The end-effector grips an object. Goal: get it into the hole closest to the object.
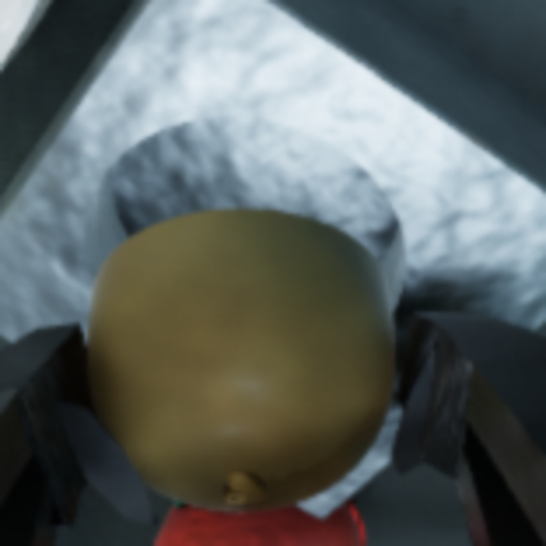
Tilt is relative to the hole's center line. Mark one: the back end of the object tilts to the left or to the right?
right
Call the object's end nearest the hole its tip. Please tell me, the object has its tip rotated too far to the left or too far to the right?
Too far to the left.
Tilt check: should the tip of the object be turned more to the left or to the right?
right
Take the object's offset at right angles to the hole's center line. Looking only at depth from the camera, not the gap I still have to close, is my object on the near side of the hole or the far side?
It's on the far side.
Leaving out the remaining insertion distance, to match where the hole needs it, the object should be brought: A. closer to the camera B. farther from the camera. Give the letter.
A
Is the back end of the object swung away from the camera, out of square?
Yes
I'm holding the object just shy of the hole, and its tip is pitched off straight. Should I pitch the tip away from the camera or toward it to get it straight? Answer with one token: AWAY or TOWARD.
AWAY
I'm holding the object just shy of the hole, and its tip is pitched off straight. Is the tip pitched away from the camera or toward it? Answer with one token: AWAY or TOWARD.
TOWARD
